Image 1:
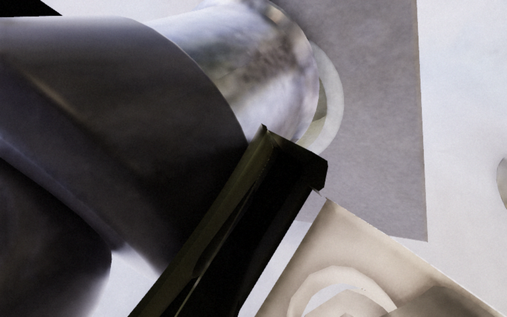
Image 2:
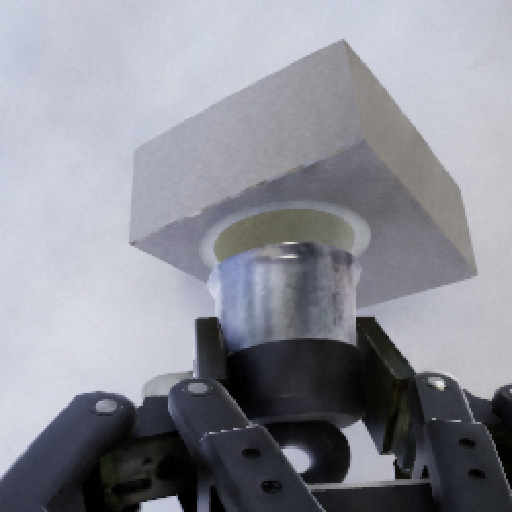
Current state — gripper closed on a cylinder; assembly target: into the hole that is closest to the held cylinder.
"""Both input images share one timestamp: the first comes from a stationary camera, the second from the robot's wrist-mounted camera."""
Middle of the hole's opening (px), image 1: (263, 108)
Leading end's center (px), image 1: (236, 91)
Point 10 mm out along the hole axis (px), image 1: (249, 121)
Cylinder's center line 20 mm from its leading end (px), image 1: (180, 127)
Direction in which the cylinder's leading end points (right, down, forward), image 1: [0.50, -0.56, 0.66]
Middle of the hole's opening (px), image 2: (284, 246)
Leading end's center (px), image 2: (284, 278)
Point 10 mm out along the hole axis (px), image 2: (286, 275)
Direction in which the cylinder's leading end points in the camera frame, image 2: [-0.01, -0.96, 0.29]
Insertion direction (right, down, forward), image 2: [-0.01, -0.96, 0.29]
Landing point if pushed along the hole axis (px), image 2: (280, 224)
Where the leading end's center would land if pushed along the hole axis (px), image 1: (267, 72)
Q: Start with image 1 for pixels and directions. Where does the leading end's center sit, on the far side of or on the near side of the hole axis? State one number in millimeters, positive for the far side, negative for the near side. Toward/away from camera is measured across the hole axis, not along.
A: -9.3
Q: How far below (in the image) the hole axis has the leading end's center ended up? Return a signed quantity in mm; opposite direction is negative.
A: -8.9
